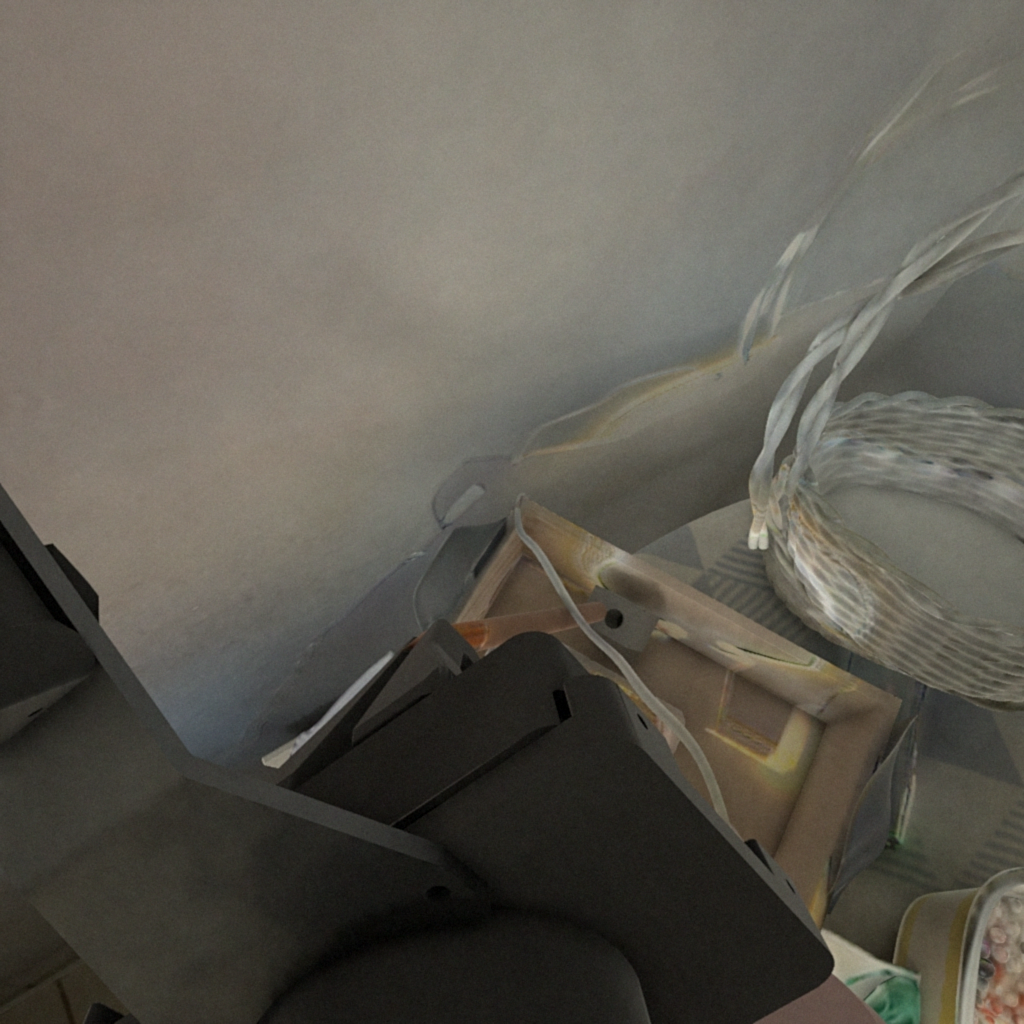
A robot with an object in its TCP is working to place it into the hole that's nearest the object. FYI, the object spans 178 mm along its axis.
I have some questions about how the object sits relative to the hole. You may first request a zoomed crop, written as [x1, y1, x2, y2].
[560, 570, 670, 680]
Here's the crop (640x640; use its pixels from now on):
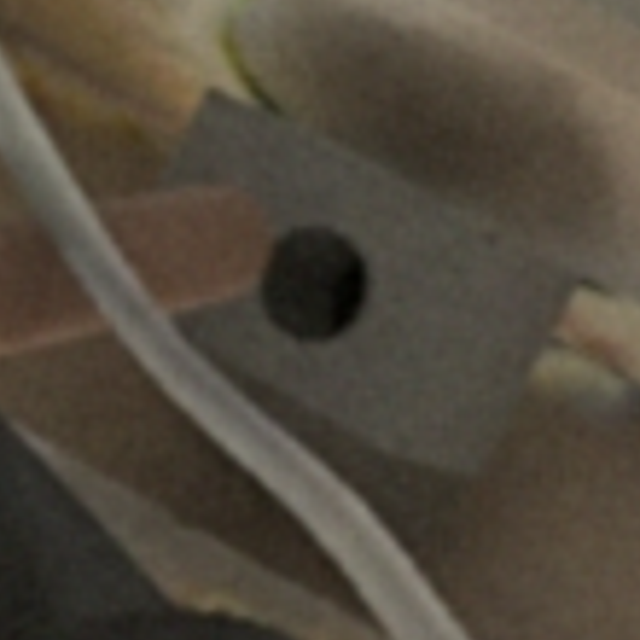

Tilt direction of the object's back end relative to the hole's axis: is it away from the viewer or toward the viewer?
toward

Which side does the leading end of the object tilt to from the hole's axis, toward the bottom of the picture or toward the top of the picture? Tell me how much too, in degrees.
8° up

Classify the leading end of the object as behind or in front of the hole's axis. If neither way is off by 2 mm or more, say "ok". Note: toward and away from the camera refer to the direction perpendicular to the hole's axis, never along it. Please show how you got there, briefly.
Leading end at (218,241), hole at (313,283)
Gap along the axis ≈ 30.3 mm
Pushed straight in, it lands at (349,286)
Its miss has a component of 35.5 px toward the viewer
Scale that way ≈ 10.48 px/mm
Offset = 35.5 / 10.48 = 3.4 mm
Answer: in front

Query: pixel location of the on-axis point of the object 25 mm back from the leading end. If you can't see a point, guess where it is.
(128,259)

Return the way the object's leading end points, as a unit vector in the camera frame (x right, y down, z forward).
[0.39, 0.07, 0.92]

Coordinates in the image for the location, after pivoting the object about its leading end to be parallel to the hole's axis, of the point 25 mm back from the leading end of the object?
(94,198)
